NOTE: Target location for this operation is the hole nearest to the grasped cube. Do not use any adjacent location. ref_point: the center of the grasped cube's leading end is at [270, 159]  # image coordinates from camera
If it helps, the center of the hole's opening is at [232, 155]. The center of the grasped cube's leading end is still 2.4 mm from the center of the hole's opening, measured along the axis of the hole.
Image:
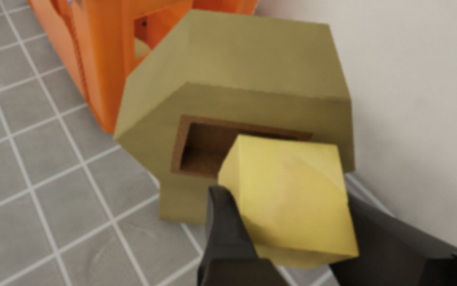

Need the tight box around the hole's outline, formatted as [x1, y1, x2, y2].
[178, 122, 302, 181]
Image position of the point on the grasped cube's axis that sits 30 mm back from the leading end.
[279, 242]
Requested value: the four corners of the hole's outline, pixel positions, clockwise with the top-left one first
[190, 122], [302, 136], [264, 181], [178, 170]
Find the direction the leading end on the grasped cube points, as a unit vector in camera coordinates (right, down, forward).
[0.10, -0.84, 0.53]
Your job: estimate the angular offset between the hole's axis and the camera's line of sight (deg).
62°
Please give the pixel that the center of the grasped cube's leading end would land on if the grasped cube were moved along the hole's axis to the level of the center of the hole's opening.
[270, 153]
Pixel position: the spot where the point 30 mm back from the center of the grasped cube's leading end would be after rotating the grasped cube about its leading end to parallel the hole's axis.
[279, 240]
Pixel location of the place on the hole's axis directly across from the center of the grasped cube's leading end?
[232, 160]
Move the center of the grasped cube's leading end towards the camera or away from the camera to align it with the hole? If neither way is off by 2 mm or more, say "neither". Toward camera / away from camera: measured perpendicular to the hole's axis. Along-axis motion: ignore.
neither
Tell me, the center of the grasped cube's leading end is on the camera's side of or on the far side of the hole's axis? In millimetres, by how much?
camera's side, 1 mm
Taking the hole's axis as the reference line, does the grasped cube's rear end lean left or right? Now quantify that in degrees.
0°
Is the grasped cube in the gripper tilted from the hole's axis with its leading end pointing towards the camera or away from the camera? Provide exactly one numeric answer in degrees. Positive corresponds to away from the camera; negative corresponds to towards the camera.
-4
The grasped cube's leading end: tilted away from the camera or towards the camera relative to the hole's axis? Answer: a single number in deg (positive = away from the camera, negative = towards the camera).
-4
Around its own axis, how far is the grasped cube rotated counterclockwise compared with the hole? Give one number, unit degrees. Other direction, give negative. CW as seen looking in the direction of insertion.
0
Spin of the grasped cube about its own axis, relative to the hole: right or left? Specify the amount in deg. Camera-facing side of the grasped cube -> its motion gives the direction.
0°
